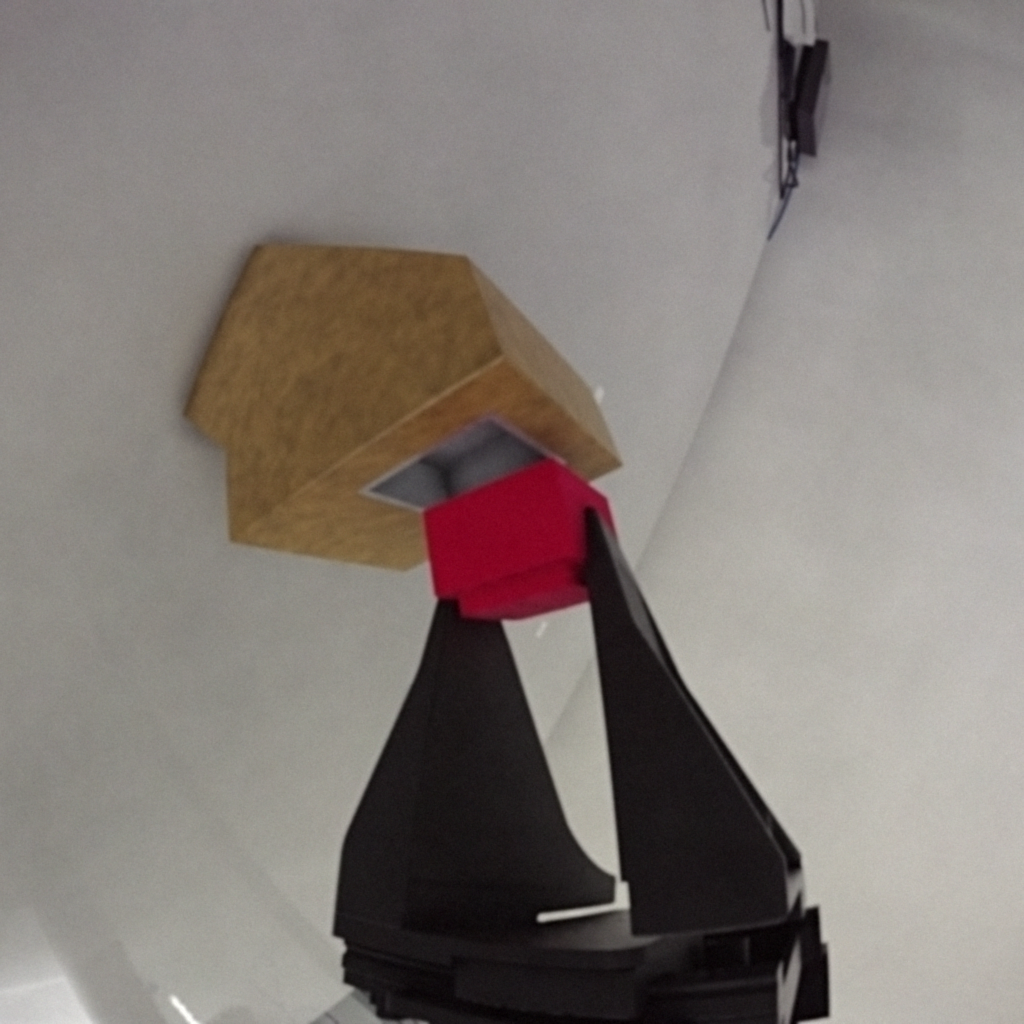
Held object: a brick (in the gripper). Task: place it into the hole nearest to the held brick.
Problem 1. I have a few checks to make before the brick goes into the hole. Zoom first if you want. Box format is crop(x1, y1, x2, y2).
crop(260, 300, 710, 750)
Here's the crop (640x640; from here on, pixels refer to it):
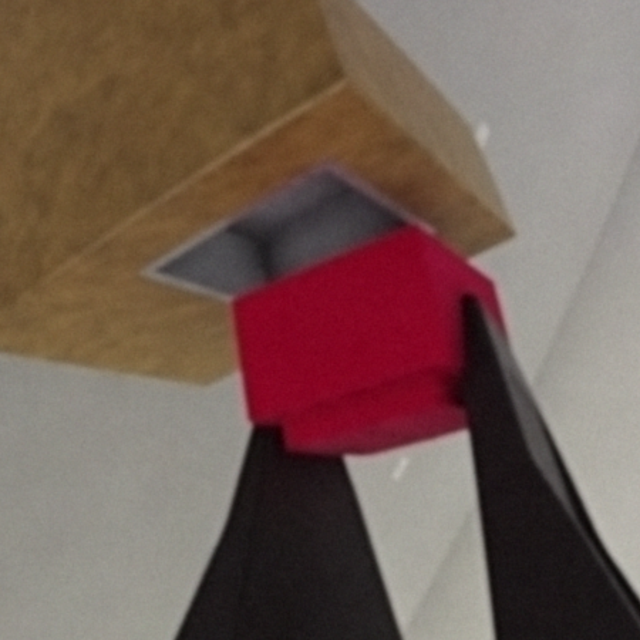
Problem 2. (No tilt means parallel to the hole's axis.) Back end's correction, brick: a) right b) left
a
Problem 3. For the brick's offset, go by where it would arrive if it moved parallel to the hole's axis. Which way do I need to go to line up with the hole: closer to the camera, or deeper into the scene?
Closer to the camera.
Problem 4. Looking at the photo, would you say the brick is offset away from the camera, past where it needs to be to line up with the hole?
Yes
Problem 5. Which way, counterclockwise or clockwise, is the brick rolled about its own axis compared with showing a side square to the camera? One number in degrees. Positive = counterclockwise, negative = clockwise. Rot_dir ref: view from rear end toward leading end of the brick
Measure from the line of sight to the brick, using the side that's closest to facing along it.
+25
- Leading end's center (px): (370, 289)
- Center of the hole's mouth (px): (295, 250)
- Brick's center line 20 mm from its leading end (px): (395, 410)
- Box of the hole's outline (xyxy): [153, 168, 423, 309]
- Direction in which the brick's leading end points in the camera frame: [-0.18, -0.92, 0.34]
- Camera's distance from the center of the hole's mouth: 11.7 cm
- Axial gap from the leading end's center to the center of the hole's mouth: 9.5 mm
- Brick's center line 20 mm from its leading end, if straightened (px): (408, 407)
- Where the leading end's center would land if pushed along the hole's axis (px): (354, 237)
